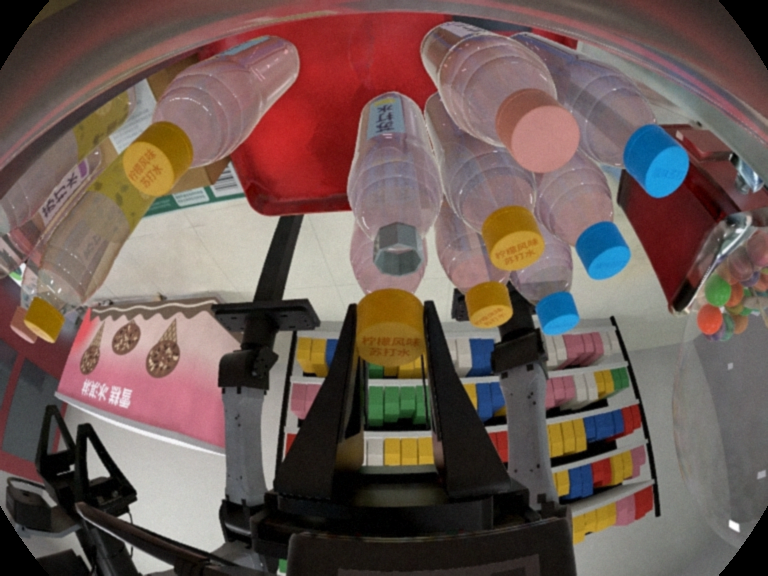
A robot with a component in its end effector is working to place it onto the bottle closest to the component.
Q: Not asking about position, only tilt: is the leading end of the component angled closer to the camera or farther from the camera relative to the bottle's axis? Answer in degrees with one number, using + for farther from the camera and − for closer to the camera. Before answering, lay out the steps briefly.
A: Leading end at [390, 314]
10 mm back along its center line: [390, 331]
If it were straight, that would be at [390, 334]
The difference has a component of 2.5 px closer to the camera
At about 1.09 px/mm, that's 2.5 / 1.09 = 2.3 mm
Its tail end leans asin(2.3 / 10) = 13° that way, so its leading end points farther from the camera
=> 13

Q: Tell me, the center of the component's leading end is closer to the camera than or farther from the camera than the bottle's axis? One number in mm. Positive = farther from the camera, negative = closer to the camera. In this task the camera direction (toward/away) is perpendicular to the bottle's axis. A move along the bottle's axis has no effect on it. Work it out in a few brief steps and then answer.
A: Leading end at [390, 314], bottle at [398, 261]
Gap along the axis ≈ 29.9 mm
Pushed straight on, it lands at [389, 264]
Its miss has a component of 2.9 px farther from the camera
Scale that way ≈ 1.3 px/mm
Offset = 2.9 / 1.3 = 2.2 mm
=> 2.2
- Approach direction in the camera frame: [0.00, -0.80, 0.60]
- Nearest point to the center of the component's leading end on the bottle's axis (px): [400, 311]
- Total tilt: 13°
